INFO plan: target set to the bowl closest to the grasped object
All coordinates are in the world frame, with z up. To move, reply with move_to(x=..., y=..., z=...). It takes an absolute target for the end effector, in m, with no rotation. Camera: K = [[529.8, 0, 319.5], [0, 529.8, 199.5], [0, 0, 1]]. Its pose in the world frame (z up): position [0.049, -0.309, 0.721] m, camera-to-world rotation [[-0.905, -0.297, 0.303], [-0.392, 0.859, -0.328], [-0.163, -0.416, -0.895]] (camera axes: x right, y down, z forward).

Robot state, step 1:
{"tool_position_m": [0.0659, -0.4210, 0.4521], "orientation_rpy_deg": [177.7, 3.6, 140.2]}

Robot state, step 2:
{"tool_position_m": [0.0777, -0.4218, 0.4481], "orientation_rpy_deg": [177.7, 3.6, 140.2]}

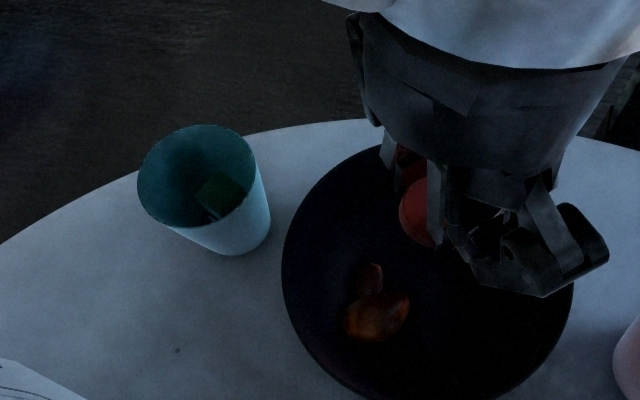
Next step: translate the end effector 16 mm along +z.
move_to(x=0.0777, y=-0.4218, z=0.4641)
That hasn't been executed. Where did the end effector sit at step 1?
[0.0659, -0.4210, 0.4521]
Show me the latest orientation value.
[177.7, 3.6, 140.2]
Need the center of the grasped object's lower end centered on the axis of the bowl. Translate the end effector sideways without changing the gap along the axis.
move_to(x=0.0791, y=-0.4051, z=0.4481)
